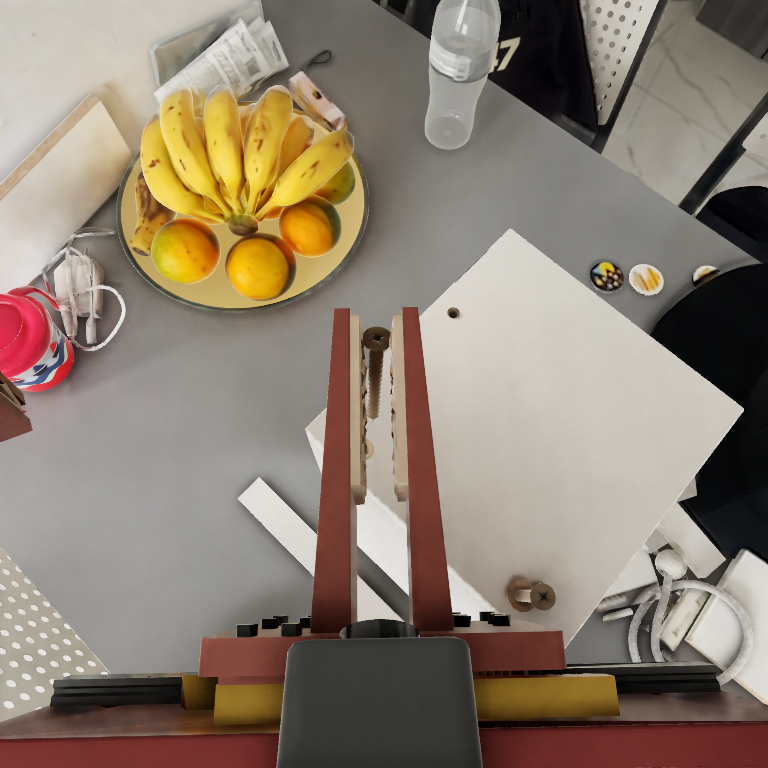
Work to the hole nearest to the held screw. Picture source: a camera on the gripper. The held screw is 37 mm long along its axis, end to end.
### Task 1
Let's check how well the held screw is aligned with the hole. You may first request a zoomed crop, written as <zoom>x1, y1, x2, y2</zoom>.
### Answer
<zoom>290, 330, 450, 490</zoom>
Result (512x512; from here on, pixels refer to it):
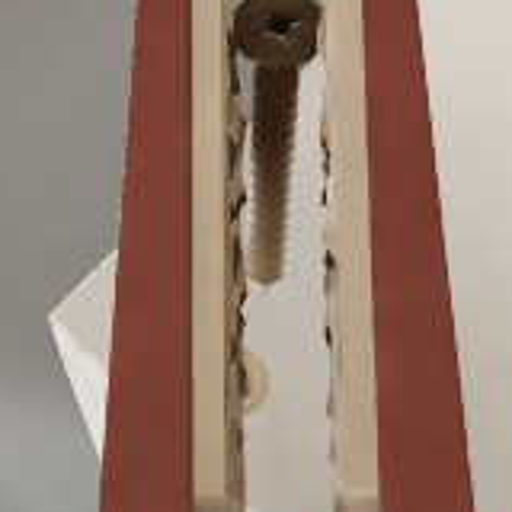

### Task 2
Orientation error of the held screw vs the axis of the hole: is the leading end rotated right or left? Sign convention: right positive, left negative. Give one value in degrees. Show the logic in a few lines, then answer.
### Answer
Leading end at x=264, y=297
30 mm back along its center line: x=276, y=82
If it were straight, that would be at x=269, y=188
The difference has a component of 6.7 px right
At about 13.48 px/mm, that's 6.7 / 13.48 = 0.5 mm
Its top leans asin(0.5 / 30) = 1° that way, so its leading end points left
Answer: -1

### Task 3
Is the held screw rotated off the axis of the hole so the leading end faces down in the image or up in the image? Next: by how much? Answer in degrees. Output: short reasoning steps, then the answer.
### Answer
Leading end at x=264, y=297
30 mm back along its center line: x=276, y=82
If it were straight, that would be at x=269, y=188
The difference has a component of 112.2 px up in the image
At about 12.64 px/mm, that's 112.2 / 12.64 = 8.9 mm
Its top leans asin(8.9 / 30) = 17° that way, so its leading end points down in the image
Answer: Down, 17 degrees

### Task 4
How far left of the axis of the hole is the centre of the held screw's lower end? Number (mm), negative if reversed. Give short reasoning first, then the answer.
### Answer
Leading end at x=264, y=297, hole at x=233, y=382
Gap along the axis ≈ 34.9 mm
Pushed straight in, it lands at x=260, y=385
Its miss has a component of 26.3 px right
Scale that way ≈ 9.43 px/mm
Offset = 26.3 / 9.43 = 2.8 mm
Answer: -2.8
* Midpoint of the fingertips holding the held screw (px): x=278, y=10
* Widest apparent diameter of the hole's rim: 61 px
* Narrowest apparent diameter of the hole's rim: 59 px
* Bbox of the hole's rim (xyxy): [203, 352, 264, 411]
